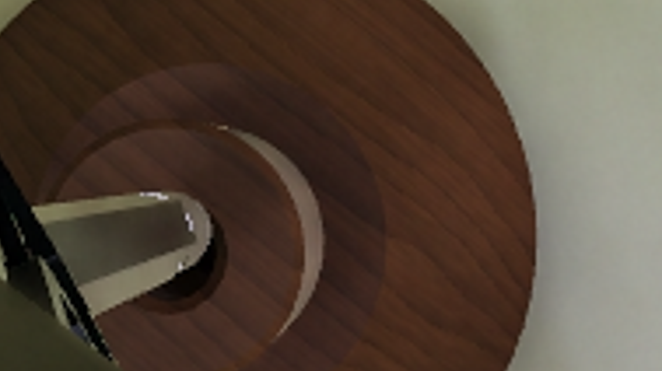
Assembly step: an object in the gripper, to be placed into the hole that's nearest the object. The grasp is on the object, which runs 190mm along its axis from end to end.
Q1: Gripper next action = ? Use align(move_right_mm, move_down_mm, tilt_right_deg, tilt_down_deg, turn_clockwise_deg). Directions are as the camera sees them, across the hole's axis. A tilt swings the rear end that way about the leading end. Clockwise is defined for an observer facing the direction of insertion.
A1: align(-1.0, 2.4, 0, 0, 0)
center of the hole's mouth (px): [167, 253]
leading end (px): [177, 229]
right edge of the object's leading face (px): [212, 229]
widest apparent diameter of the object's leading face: 71 px
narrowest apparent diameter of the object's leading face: 70 px
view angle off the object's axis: 7°
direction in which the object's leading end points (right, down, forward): [0.12, -0.01, 0.99]
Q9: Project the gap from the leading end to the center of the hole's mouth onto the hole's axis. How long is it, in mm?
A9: Hard to tell when looking along the axis: probably 0 to 19 mm. A side view would settle it.
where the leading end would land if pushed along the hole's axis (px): [178, 229]
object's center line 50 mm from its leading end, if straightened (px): [98, 246]
